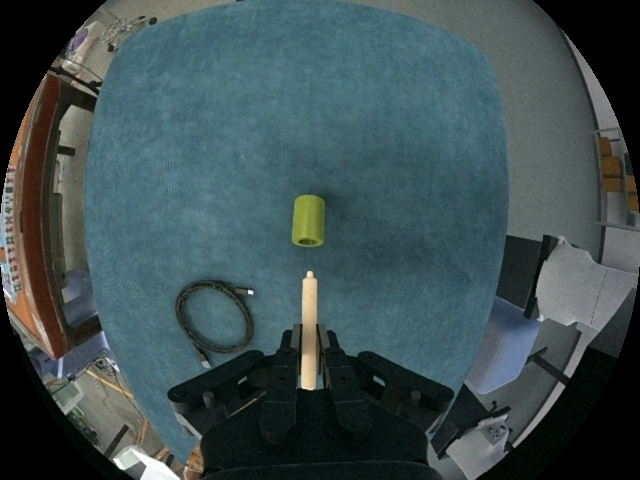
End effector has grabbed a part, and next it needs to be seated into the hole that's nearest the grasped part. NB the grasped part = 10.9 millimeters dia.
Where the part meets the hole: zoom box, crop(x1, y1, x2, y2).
crop(250, 200, 390, 340)
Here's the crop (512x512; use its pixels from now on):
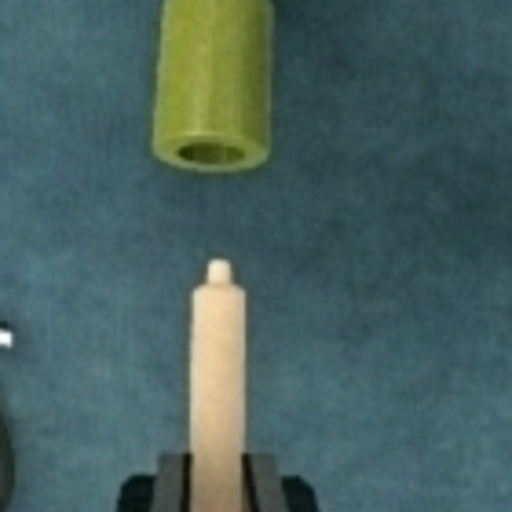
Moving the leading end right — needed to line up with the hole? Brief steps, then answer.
Leading end at [219, 261], hole at [210, 154]
Gap along the axis ≈ 25.6 mm
Pushed straight in, it lands at [224, 147]
Its miss has a component of 13.5 px right
Scale that way ≈ 4.45 px/mm
Offset = 13.5 / 4.45 = 3.0 mm
Final answer: No
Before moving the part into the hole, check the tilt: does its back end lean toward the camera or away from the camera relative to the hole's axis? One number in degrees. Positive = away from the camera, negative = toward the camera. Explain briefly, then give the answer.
If it were straight, the part would be seen about 79° from end-on
It's seen about 80° from end-on
Its back end leans 80 - 79 = 1° away from the camera, so its leading end points toward the camera
Final answer: 1
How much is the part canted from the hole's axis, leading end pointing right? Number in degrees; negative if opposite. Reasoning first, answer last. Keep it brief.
Leading end at [219, 261]
30 mm back along its center line: [217, 402]
If it were straight, that would be at [214, 402]
The difference has a component of 2.5 px right
At about 4.85 px/mm, that's 2.5 / 4.85 = 0.5 mm
Its back end leans asin(0.5 / 30) = 1° that way, so its leading end points left
Final answer: -1
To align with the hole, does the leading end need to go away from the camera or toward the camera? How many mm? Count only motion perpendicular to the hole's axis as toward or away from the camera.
Unclear from this view: probably between 1.0 mm toward and 11.0 mm away. A closer look or another angle would help.
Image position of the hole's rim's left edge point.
[176, 152]
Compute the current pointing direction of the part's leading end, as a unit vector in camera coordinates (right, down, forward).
[0.01, -0.95, 0.32]
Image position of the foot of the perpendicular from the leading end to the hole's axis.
[205, 265]
